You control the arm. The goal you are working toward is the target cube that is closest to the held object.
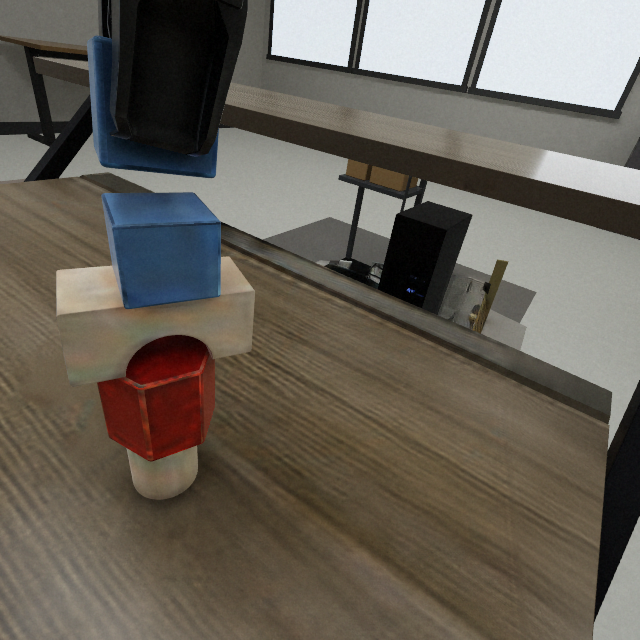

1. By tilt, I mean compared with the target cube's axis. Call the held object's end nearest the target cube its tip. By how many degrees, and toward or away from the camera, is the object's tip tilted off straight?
4 degrees, toward the camera.
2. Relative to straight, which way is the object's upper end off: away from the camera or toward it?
Its upper end is off away from the camera.
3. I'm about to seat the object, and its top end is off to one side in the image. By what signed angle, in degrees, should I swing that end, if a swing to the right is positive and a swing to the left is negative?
-5°
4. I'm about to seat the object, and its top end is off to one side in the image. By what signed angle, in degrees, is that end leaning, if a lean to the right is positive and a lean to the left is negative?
5°
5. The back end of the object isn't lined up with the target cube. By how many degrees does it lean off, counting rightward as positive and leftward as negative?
+5°
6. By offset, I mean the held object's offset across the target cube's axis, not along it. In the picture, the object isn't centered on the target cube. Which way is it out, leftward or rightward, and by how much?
Leftward, 0.6 mm
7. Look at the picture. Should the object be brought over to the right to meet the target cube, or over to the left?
right
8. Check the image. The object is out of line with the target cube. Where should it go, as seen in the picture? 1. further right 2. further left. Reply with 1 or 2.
1
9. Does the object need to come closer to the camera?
Yes.
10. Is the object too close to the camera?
No.
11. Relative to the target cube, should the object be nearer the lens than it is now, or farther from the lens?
Nearer
